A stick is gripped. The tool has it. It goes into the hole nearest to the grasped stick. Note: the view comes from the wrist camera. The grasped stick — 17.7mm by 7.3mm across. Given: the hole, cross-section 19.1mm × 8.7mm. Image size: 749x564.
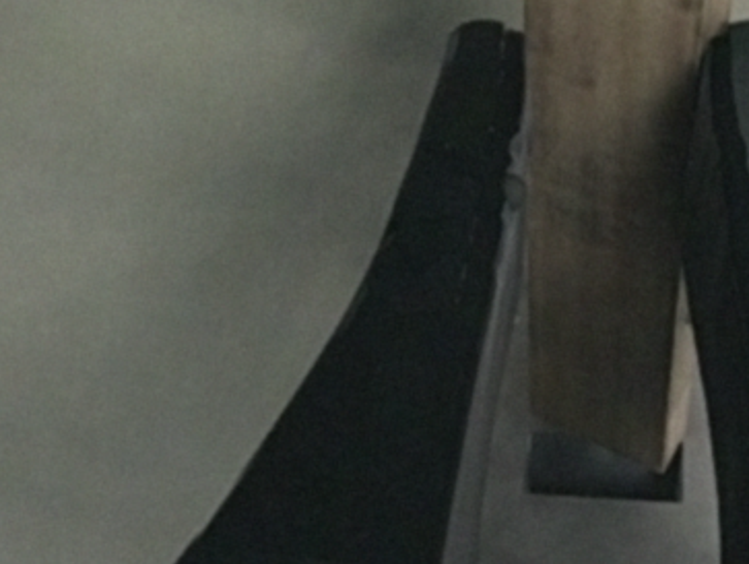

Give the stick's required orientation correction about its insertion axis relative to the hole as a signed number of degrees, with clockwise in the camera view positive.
-23°
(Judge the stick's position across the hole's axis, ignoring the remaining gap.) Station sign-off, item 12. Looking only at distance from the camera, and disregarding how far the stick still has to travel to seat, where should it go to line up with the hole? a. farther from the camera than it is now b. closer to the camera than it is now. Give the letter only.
b
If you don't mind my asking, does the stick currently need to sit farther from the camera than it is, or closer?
closer
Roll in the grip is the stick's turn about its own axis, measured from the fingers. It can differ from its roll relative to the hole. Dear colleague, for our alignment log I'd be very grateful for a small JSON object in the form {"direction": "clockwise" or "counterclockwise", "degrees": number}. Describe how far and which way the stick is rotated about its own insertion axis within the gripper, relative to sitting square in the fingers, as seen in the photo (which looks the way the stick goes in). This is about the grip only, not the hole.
{"direction": "clockwise", "degrees": 25}
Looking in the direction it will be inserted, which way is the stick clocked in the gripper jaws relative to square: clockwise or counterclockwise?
Clockwise
